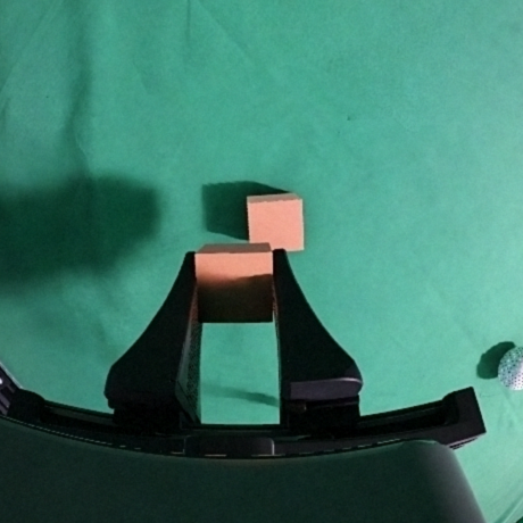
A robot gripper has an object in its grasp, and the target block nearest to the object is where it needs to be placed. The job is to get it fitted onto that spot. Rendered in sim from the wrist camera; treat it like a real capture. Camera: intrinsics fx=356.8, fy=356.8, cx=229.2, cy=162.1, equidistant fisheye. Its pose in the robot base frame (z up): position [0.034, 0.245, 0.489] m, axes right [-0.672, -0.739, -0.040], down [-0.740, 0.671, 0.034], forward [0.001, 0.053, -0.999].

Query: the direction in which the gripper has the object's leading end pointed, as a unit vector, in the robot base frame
[-0.12, 0.06, -0.99]

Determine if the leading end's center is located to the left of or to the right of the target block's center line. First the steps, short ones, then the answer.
Leading end at [237, 273], target block at [276, 227]
Gap along the axis ≈ 33.1 mm
Pushed straight on, it lands at [238, 253]
Its miss has a component of 36.8 px to the left
Scale that way ≈ 1.78 px/mm
Offset = 36.8 / 1.78 = 20.7 mm
=> left

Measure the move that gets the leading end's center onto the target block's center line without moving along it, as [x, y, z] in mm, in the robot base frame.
[-2.4, -25.9, 0.0]

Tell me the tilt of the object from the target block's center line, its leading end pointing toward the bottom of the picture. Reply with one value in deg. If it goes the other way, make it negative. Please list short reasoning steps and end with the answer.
Leading end at [237, 273]
20 mm back along its center line: [235, 283]
If it were straight, that would be at [237, 289]
The difference has a component of 5.5 px toward the top of the picture
At about 2.15 px/mm, that's 5.5 / 2.15 = 2.6 mm
Its tail end leans asin(2.6 / 20) = 7° that way, so its leading end points toward the bottom of the picture
=> 7

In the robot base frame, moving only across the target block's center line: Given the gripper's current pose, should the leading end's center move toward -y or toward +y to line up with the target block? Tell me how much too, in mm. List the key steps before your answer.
Move to the right ≈ 20.7 mm, along [-0.67, -0.74, 0.00]
Move toward the bottom of the picture ≈ -15.6 mm, along [-0.74, 0.67, 0.00]
y: 20.7 × -0.74 + -15.6 × 0.67 = -25.8 mm
=> -y, 25.8 mm

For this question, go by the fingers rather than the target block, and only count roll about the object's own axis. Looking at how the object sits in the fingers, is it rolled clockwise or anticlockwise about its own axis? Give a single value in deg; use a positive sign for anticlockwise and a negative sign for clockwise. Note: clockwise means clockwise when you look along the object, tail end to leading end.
-1

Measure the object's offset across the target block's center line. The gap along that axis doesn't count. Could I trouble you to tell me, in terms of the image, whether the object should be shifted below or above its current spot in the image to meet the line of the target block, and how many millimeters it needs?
Above, 15.6 mm

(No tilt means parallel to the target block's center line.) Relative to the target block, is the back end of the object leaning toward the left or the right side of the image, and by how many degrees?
Toward the left side, 2 degrees

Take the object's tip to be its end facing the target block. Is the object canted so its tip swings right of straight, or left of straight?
Right

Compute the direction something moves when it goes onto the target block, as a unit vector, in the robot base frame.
[0.00, 0.00, -1.00]

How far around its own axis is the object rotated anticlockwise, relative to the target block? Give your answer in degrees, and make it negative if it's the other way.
-2

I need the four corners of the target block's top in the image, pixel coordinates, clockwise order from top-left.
[246, 202], [302, 198], [304, 250], [250, 254]

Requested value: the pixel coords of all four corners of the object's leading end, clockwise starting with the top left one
[204, 243], [269, 242], [270, 301], [207, 302]

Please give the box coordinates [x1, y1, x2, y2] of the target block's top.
[246, 198, 304, 254]

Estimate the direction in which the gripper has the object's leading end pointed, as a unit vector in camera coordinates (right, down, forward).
[0.07, 0.09, 0.99]
